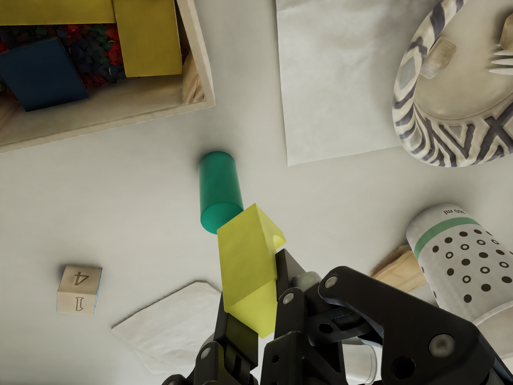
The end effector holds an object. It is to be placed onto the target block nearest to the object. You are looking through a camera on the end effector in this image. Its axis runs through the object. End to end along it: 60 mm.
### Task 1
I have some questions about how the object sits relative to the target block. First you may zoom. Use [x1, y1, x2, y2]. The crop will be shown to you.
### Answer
[130, 165, 350, 385]
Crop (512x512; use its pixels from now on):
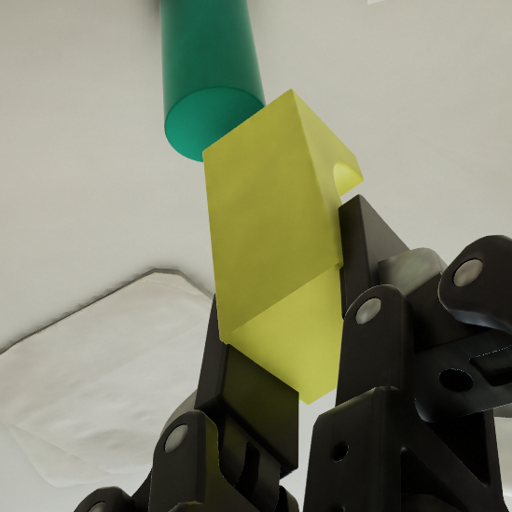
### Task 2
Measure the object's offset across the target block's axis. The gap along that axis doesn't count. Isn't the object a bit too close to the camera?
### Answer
Yes
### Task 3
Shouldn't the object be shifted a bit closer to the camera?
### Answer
No
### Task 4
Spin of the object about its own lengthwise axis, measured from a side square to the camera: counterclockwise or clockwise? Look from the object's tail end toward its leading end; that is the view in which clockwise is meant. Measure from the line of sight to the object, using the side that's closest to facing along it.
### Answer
counterclockwise
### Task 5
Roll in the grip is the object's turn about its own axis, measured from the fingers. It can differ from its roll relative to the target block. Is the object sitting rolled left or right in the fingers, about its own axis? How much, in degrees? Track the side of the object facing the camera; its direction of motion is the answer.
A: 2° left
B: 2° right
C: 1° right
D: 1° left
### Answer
B
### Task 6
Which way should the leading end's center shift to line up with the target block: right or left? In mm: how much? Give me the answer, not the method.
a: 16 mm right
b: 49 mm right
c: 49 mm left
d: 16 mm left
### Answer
d
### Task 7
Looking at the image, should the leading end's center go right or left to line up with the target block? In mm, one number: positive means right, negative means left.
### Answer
-16
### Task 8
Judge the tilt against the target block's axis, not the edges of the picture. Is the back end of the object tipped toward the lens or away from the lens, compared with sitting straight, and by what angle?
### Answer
Toward the lens, 7°
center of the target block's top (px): (217, 126)
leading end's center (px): (280, 154)
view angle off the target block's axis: 43°
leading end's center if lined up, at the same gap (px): (221, 169)
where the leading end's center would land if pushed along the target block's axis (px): (272, 112)
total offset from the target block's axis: 16 mm
